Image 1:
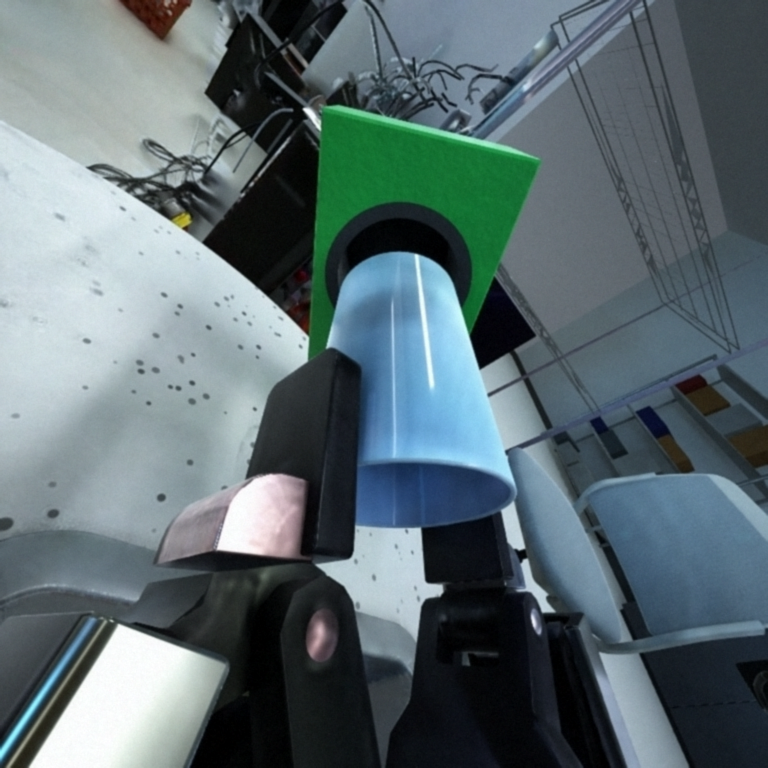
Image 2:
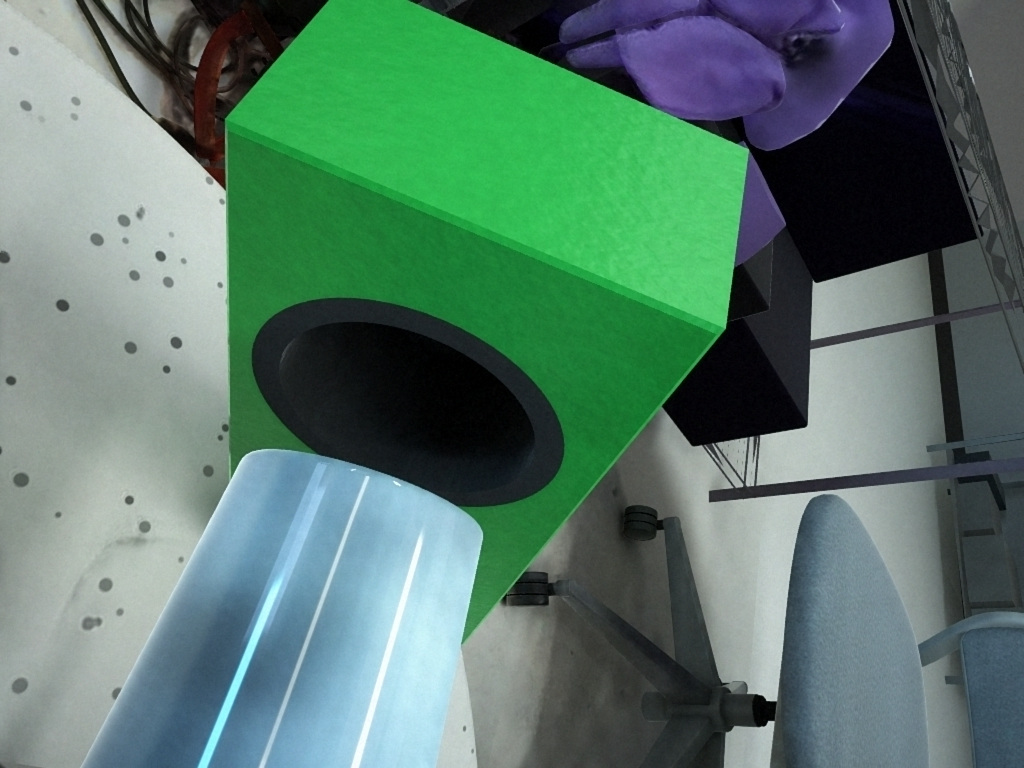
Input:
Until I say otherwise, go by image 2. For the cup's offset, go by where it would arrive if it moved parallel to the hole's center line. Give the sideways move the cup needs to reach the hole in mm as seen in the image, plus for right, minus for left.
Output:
+0.7 mm
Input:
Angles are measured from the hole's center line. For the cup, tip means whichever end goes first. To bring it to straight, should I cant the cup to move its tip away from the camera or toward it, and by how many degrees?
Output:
Tip away from the camera, 14°
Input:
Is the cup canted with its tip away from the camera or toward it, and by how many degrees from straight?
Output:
Tip toward the camera, 14°
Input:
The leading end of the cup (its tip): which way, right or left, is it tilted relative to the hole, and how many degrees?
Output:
Left, 4°
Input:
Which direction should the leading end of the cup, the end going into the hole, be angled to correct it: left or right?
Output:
right
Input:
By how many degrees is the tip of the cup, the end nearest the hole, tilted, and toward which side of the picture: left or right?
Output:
4° to the left
